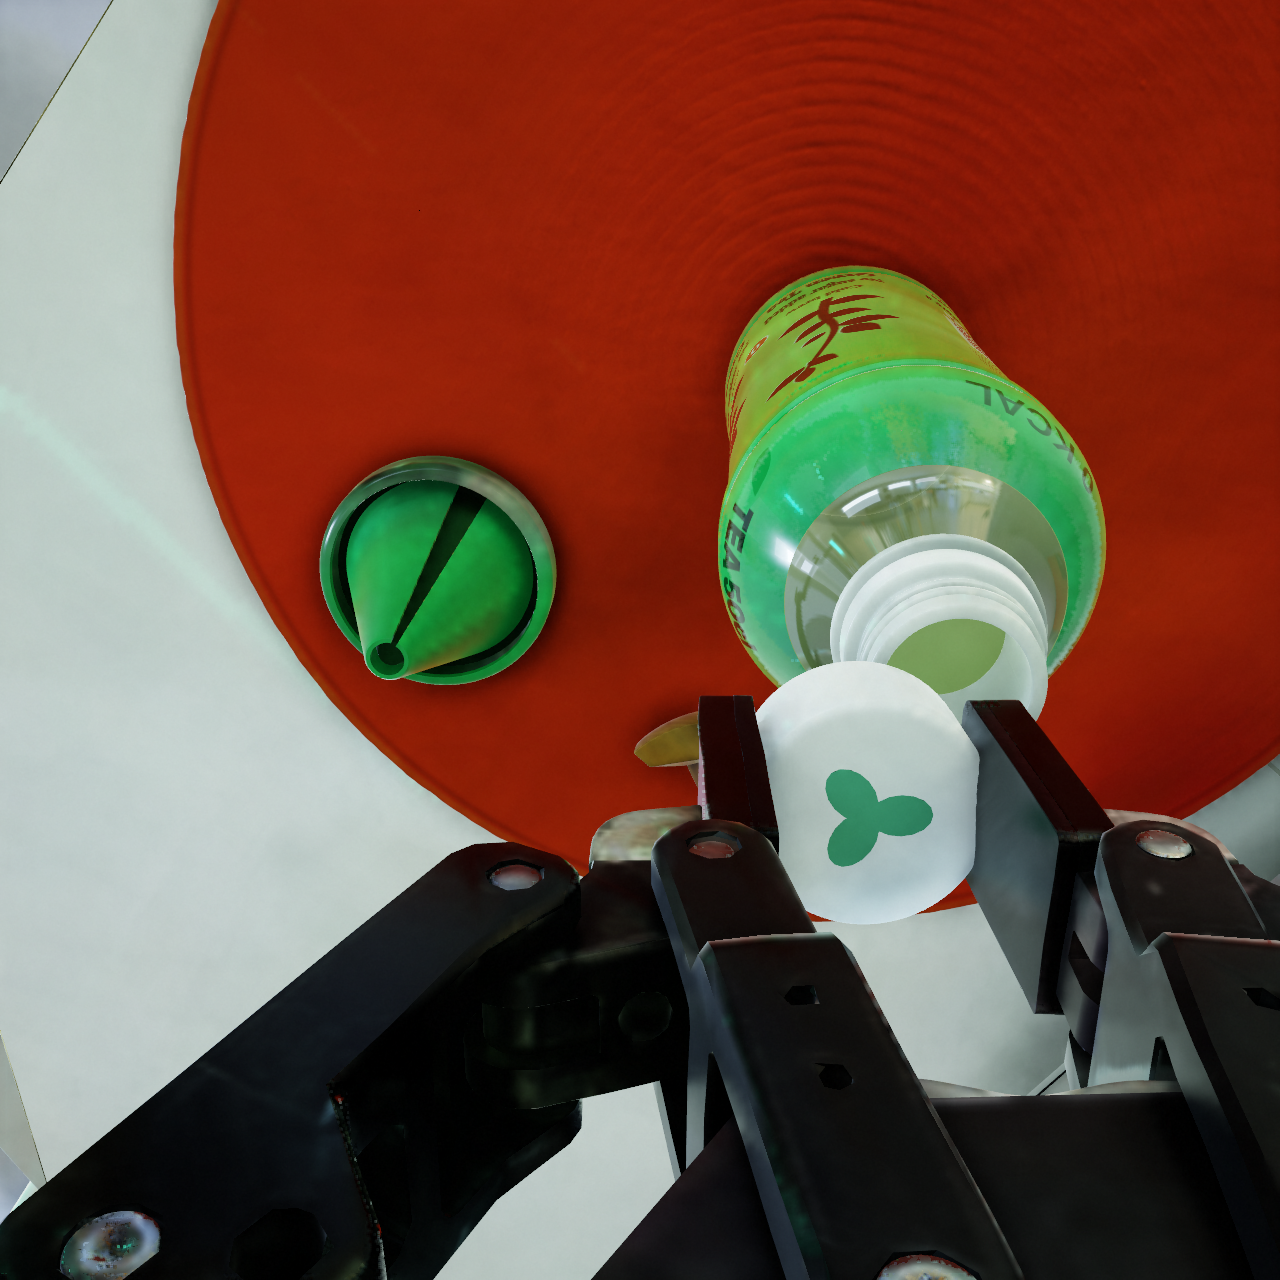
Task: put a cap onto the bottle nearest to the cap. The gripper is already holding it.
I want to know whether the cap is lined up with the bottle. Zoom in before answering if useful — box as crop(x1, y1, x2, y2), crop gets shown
crop(600, 480, 1210, 1090)
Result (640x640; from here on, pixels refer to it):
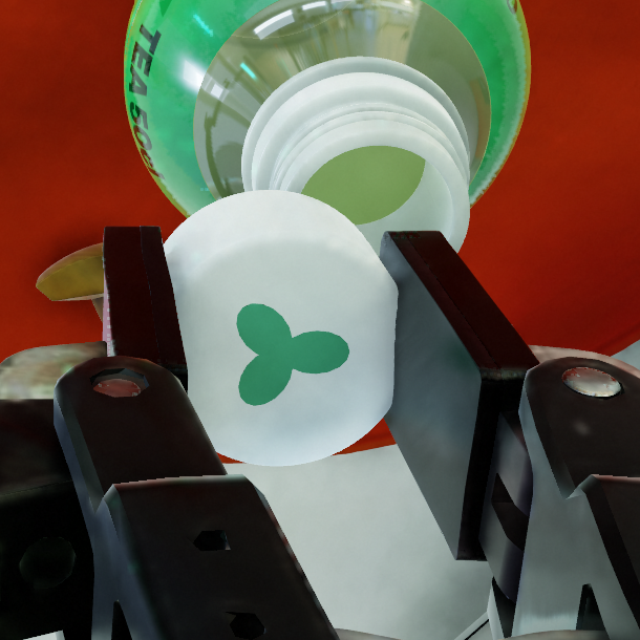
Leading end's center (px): [262, 301]
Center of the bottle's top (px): [373, 219]
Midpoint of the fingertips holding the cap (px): [270, 305]
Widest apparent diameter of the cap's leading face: 241 px
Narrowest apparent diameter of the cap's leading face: 221 px
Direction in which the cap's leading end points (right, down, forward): [-0.01, -0.27, 0.96]
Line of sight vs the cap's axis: 23°
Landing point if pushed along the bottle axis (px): [254, 255]
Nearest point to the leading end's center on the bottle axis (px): [390, 264]
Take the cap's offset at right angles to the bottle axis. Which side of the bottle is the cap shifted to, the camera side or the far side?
The far side, 1 mm.
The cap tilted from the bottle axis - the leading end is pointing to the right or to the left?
Left
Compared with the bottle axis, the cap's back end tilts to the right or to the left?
Right
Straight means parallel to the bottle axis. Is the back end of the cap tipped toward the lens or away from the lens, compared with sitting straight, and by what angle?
Toward the lens, 5°
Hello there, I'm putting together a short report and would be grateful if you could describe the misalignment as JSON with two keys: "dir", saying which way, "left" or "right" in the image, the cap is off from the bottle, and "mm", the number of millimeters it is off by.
{"dir": "left", "mm": 17}
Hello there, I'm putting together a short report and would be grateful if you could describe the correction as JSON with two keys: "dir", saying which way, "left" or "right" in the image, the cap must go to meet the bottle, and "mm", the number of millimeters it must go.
{"dir": "right", "mm": 17}
